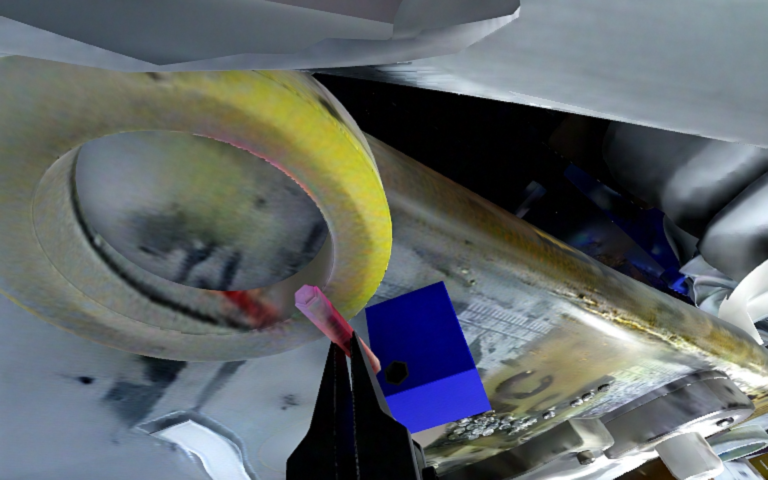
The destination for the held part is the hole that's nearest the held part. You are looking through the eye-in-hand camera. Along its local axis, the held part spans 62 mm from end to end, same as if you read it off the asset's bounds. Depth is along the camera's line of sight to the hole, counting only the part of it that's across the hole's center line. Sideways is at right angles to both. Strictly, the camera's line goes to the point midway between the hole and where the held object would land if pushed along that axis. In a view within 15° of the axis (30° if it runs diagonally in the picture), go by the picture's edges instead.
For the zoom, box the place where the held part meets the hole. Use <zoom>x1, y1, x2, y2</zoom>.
<zoom>320, 320, 430, 430</zoom>
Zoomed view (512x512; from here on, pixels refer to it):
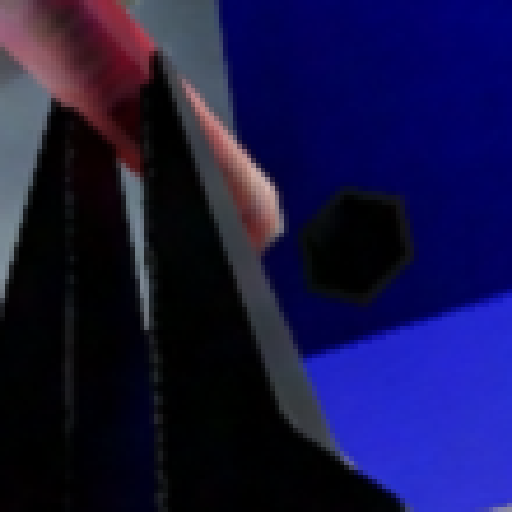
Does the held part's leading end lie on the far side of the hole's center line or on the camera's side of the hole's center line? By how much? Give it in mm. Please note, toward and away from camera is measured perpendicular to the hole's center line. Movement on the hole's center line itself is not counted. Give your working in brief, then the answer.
Leading end at (247, 222), hole at (355, 244)
Gap along the axis ≈ 5.8 mm
Pushed straight in, it lands at (271, 251)
Its miss has a component of 50.7 px away from the camera
Scale that way ≈ 10.48 px/mm
Offset = 50.7 / 10.48 = 4.8 mm
Answer: Far side, 4.8 mm
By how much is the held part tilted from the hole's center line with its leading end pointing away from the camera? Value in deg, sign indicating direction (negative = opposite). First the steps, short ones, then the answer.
If it were straight, the held part would be seen about 33° from end-on
It's seen about 23° from end-on
Its back end leans 33 - 23 = 10° towards the camera, so its leading end points away from the camera
Answer: +10
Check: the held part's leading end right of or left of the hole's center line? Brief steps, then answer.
Leading end at (247, 222), hole at (355, 244)
Gap along the axis ≈ 5.8 mm
Pushed straight in, it lands at (271, 251)
Its miss has a component of 70.6 px left
Scale that way ≈ 12.02 px/mm
Offset = 70.6 / 12.02 = 5.9 mm
Answer: Left
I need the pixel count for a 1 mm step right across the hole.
12.1
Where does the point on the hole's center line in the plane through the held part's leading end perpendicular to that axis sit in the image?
(333, 214)
